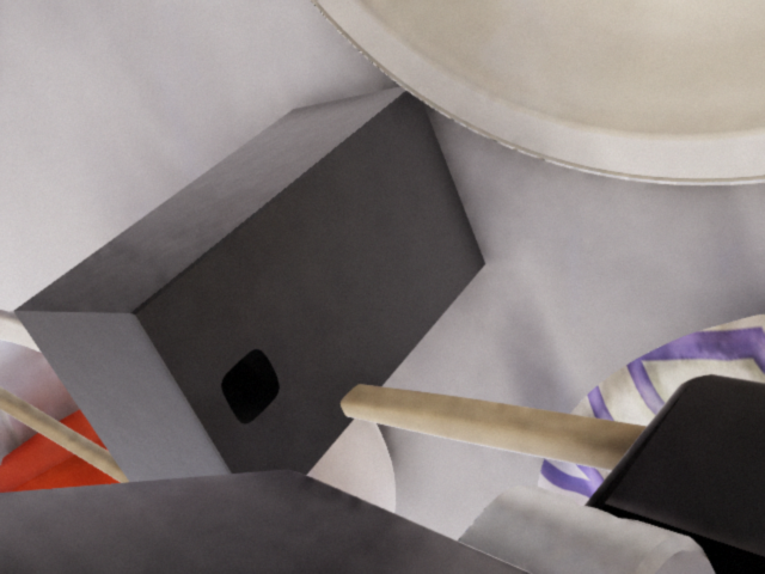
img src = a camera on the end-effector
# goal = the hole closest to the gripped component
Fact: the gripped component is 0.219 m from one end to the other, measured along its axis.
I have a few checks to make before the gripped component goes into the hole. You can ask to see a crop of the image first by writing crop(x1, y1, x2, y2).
crop(200, 200, 570, 570)
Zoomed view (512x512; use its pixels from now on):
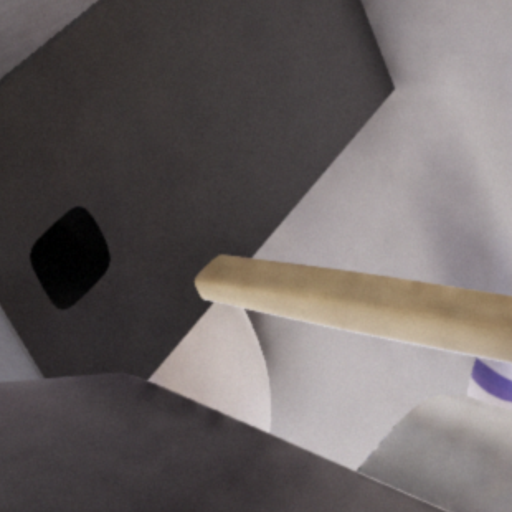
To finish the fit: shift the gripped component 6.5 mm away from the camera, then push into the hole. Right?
Not yet. That move goes the wrong way. Swing the gripped component's tail end 2 degrees up in the image and 6 degrees away from the camera, pivoting on its leading end. Move the gripped component 6.5 mm towards the camera. Then push it straight in.
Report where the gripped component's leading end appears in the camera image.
[210, 276]
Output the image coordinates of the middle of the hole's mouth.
[71, 257]
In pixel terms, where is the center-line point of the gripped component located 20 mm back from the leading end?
[342, 299]
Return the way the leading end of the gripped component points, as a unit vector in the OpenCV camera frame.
[-0.68, -0.02, 0.73]
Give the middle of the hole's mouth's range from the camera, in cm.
14.2 cm
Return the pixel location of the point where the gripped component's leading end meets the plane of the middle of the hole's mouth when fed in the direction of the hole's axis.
[111, 266]
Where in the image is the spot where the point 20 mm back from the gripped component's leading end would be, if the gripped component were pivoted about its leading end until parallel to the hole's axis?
[356, 291]
